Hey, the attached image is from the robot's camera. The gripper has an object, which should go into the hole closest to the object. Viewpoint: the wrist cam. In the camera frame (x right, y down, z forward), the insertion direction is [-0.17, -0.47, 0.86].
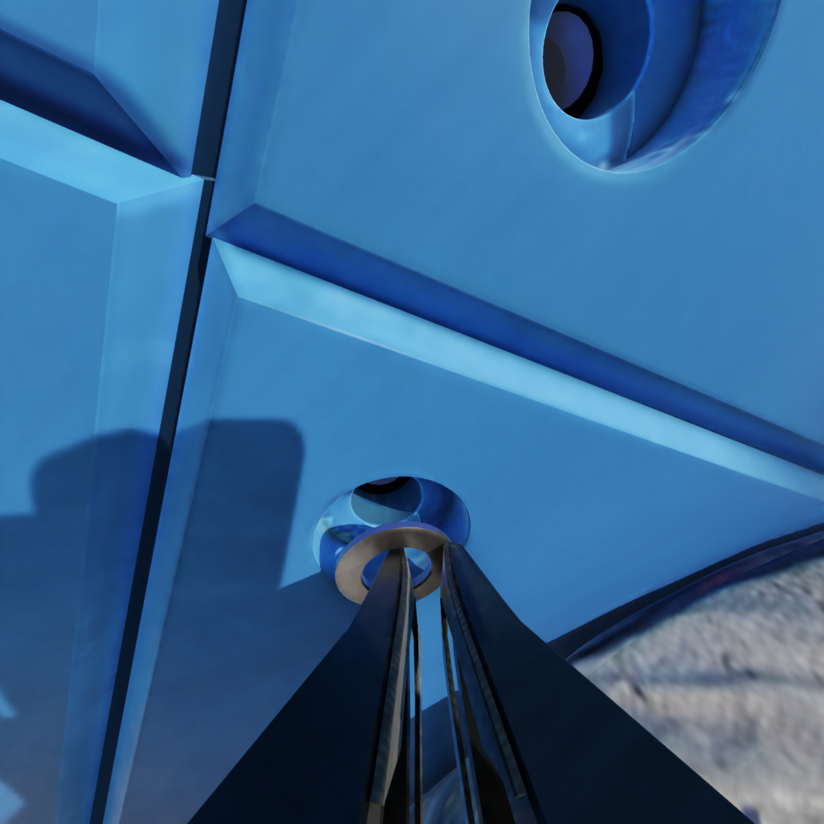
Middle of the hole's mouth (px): [394, 539]
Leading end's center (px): [395, 562]
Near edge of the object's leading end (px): [388, 522]
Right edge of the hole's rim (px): [470, 523]
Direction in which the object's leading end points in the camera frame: [-0.19, -0.52, 0.83]
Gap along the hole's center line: 4.2 mm
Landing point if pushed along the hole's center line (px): [393, 549]
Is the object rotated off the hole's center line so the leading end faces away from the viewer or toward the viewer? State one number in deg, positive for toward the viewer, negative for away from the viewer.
+3.1
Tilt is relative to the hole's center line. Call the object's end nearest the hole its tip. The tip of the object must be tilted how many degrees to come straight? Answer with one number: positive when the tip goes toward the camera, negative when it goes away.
-3.1°
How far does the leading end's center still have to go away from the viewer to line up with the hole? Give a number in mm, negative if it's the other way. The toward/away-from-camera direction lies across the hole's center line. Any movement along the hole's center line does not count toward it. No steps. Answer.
-3.7
